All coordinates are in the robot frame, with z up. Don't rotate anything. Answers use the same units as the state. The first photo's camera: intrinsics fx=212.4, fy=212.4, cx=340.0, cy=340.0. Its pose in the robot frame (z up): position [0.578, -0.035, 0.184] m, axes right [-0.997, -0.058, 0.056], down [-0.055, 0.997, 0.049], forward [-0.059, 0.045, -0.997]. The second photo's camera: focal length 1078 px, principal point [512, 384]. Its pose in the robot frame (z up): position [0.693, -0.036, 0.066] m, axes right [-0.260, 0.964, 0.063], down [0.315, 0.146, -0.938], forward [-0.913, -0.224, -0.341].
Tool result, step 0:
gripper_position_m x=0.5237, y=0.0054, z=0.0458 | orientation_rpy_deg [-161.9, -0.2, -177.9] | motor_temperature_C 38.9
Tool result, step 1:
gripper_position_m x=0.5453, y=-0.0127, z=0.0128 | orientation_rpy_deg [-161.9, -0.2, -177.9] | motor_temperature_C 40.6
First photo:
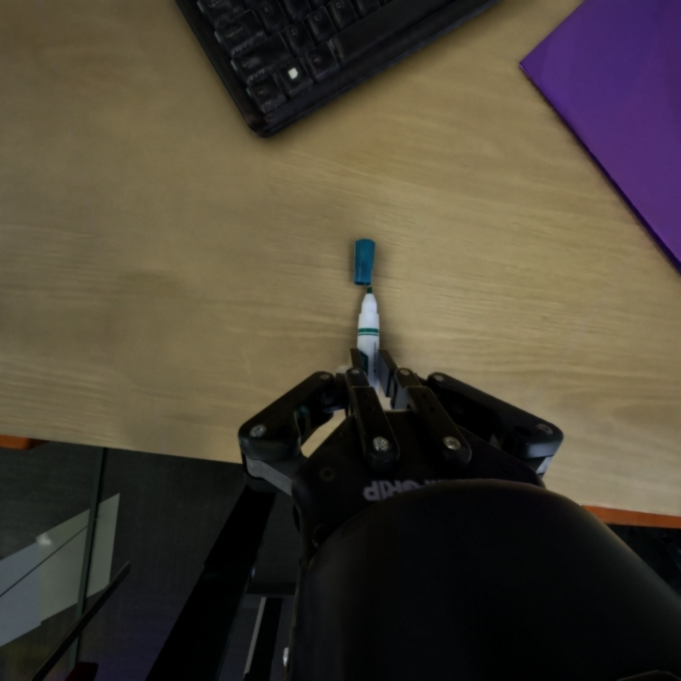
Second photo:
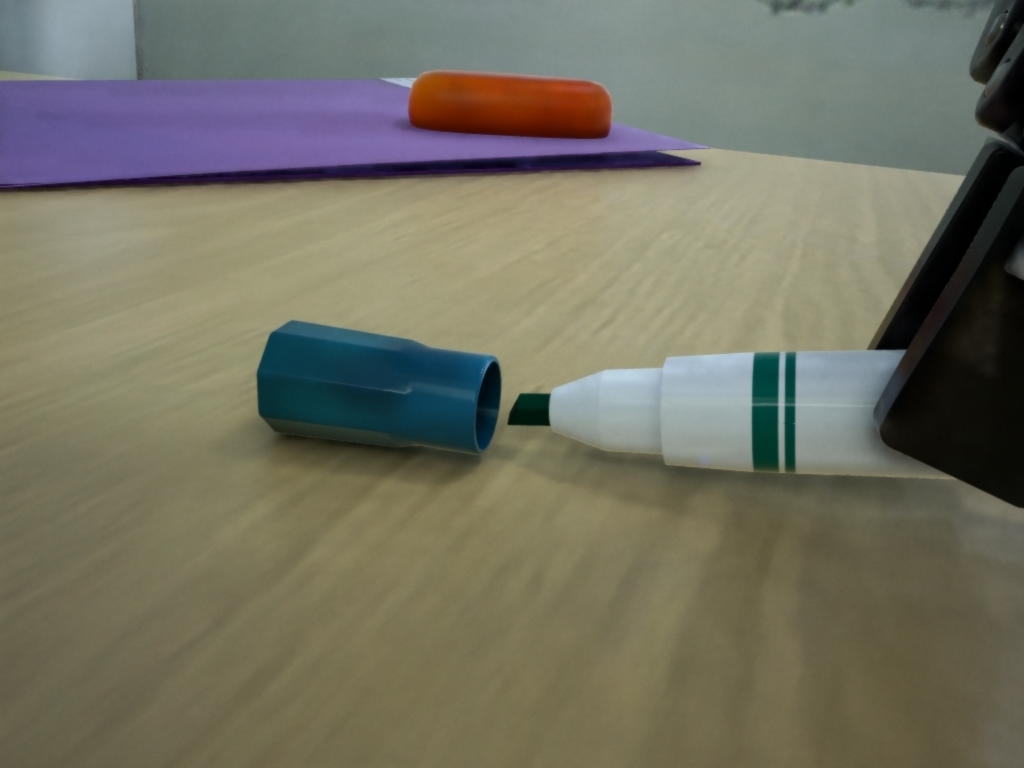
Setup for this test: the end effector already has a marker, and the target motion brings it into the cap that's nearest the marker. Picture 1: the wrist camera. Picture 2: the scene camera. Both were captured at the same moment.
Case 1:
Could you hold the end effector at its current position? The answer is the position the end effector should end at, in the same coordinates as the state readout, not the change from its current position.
x=0.5453, y=-0.0127, z=0.0128

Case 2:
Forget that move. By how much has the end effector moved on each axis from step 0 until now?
x=0.0216, y=-0.0181, z=-0.0330
